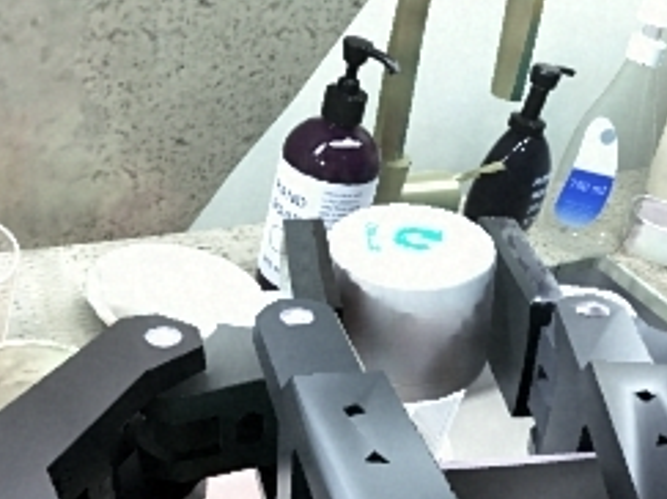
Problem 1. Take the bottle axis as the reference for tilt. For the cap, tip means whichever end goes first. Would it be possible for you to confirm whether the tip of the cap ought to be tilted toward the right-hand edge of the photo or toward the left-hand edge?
It ought to be tilted toward the left-hand edge.

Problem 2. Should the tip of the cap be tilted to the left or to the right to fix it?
The tip should be tilted to the left.

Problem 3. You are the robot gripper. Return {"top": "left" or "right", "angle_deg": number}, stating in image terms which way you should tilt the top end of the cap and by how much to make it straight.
{"top": "right", "angle_deg": 9.4}

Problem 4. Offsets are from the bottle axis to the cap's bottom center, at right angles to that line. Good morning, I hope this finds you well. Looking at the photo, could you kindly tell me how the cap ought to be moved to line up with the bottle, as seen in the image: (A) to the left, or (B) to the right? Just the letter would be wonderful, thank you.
B

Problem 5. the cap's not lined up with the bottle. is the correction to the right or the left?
to the right

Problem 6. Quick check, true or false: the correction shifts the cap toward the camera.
False
